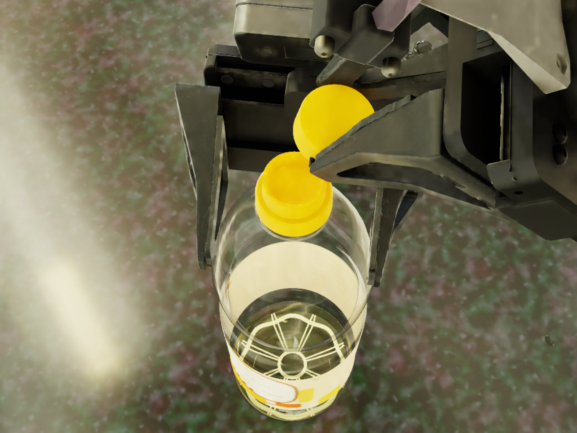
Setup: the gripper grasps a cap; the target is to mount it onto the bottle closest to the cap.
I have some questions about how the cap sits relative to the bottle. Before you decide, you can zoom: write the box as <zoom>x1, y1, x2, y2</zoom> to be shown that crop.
<zoom>190, 50, 410, 270</zoom>
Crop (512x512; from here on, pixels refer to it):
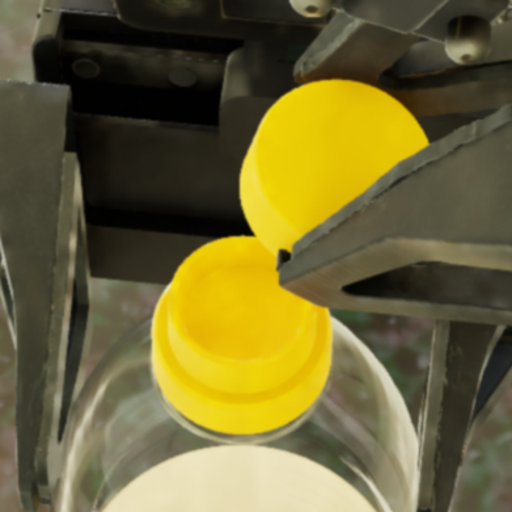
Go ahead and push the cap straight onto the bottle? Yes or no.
No. Tilt the cap's back end 10 deg left and 6 deg away from the camera, pivoting on its leading end. Move the cap 13.6 mm left and 8.4 mm toward the camera. Then push it straight on.
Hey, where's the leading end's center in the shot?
[328, 193]
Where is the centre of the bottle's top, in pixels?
[242, 299]
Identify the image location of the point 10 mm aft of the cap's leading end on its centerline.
[342, 167]
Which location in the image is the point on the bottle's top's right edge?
[316, 301]
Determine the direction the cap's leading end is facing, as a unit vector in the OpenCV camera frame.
[-0.16, 0.31, 0.94]
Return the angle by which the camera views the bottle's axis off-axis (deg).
28 deg
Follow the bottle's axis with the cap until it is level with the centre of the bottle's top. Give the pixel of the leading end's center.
[324, 258]
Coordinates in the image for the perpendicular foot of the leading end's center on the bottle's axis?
[242, 236]
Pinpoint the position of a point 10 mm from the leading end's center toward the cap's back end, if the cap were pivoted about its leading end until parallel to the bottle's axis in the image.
[331, 160]
